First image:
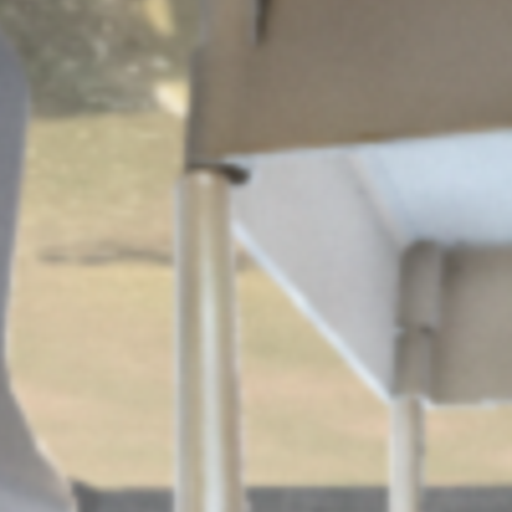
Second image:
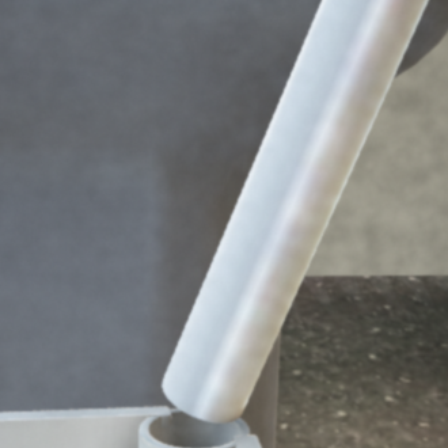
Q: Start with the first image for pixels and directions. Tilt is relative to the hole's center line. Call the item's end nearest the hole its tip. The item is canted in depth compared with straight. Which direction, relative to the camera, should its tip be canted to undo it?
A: Toward the camera
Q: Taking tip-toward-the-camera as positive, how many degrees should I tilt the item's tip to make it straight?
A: 20 degrees
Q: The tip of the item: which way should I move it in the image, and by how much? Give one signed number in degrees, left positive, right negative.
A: -4°
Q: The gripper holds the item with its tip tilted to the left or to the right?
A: The tip is tilted to the left.
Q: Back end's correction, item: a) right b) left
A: b
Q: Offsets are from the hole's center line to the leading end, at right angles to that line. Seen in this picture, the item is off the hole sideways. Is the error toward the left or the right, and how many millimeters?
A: Toward the left, 4.1 mm
